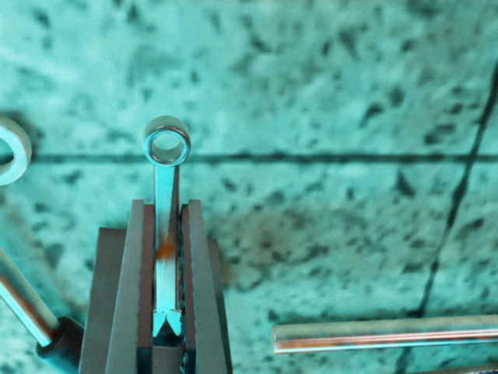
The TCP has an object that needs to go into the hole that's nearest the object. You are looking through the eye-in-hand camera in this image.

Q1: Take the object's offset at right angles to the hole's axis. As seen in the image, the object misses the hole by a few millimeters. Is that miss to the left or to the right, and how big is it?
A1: To the left, 3.4 mm
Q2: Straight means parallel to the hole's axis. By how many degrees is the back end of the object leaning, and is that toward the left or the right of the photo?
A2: 9°, toward the left.
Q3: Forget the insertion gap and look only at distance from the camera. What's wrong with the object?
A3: Too close to the camera.
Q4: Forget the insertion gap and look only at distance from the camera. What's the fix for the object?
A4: Move it away from the camera.
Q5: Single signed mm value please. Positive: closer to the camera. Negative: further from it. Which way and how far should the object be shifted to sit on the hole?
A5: -2.3
